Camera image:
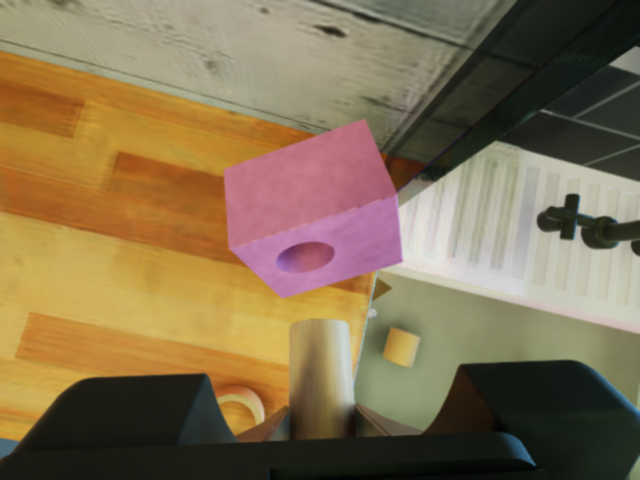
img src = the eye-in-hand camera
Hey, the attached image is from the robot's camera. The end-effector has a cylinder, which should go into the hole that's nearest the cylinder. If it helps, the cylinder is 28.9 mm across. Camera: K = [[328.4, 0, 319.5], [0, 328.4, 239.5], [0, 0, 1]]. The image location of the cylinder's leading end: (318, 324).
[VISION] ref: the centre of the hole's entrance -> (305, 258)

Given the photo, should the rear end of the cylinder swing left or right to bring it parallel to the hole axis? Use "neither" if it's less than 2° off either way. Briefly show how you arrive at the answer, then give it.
Leading end at (318, 324)
30 mm back along its center line: (321, 392)
If it were straight, that would be at (332, 390)
The difference has a component of 11.5 px left
At about 2.25 px/mm, that's 11.5 / 2.25 = 5.1 mm
Its rear end leans asin(5.1 / 30) = 10° that way, so its leading end points right
Answer: right
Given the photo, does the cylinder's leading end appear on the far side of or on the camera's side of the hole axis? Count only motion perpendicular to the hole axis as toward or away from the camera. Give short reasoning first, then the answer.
Leading end at (318, 324), hole at (305, 258)
Gap along the axis ≈ 31.2 mm
Pushed straight in, it lands at (307, 269)
Its miss has a component of 10.8 px away from the camera
Scale that way ≈ 0.91 px/mm
Offset = 10.8 / 0.91 = 11.9 mm
Answer: far side
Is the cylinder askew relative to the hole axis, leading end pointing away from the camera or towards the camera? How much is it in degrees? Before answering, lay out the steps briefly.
If it were straight, the cylinder would be seen about 72° from end-on
It's seen about 78° from end-on
Its rear end leans 78 - 72 = 6° away from the camera, so its leading end points towards the camera
Answer: 6° towards
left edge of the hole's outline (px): (276, 264)
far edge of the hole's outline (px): (308, 271)
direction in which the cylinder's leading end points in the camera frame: [-0.04, -0.90, 0.44]
